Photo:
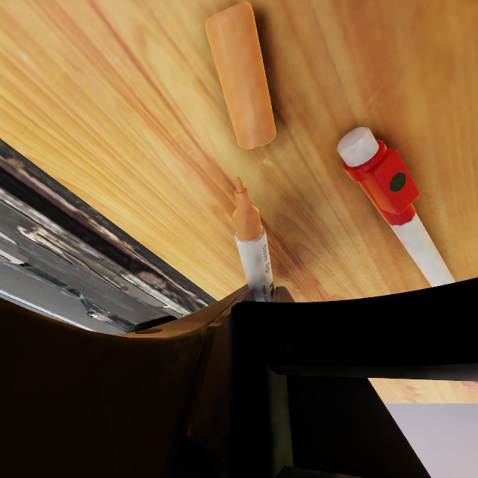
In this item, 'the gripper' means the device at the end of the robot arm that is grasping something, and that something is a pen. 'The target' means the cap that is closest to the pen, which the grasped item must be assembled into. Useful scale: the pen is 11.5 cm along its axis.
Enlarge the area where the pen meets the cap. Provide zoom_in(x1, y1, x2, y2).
zoom_in(170, 90, 320, 240)
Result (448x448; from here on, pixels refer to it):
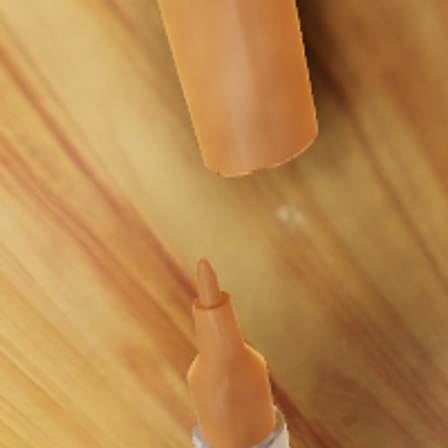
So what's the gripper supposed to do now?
Tilt the pen's rear end 6° right, pivoting on its leading end. Move the pen 9 mm right and 7 mm away from the camera. Then guide it straight in.
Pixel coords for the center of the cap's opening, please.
(261, 151)
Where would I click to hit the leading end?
(202, 260)
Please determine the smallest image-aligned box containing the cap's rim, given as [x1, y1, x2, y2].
[214, 129, 310, 174]
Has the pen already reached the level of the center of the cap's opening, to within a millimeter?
No
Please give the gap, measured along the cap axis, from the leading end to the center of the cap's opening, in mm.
7 mm
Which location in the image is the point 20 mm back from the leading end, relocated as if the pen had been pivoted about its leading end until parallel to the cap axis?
(247, 396)
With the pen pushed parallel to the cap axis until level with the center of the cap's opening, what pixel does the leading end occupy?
(183, 203)
